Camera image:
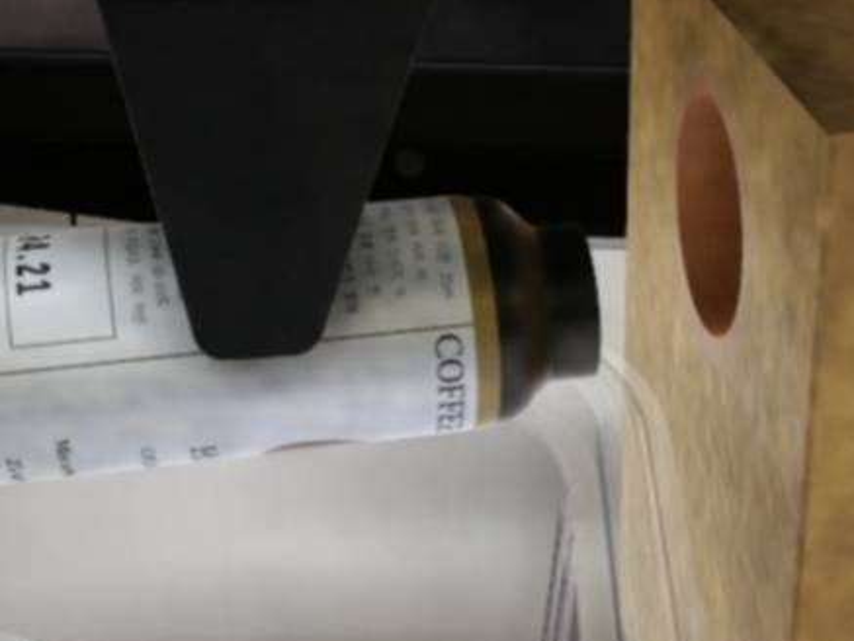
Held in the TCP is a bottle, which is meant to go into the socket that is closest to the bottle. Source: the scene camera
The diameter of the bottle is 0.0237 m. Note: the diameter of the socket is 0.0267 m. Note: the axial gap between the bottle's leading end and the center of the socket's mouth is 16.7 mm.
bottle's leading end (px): (584, 300)
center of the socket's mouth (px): (707, 215)
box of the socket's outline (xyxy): [676, 92, 742, 337]
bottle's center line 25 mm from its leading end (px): (339, 325)
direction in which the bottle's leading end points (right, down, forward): [0.97, -0.12, 0.19]
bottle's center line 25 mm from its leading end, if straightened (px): (339, 322)
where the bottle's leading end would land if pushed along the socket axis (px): (740, 286)

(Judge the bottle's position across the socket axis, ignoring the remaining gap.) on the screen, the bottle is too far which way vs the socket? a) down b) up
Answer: a

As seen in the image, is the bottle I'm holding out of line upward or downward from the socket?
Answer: downward

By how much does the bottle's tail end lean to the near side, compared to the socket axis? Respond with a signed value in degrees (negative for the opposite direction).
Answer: -1

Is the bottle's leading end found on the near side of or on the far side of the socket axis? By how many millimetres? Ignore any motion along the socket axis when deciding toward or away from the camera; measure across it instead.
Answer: near side, 10.8 mm

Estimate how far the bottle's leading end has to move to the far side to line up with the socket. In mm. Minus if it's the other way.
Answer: 10.8

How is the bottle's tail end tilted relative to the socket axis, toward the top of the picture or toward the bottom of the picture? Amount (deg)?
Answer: down, 1°
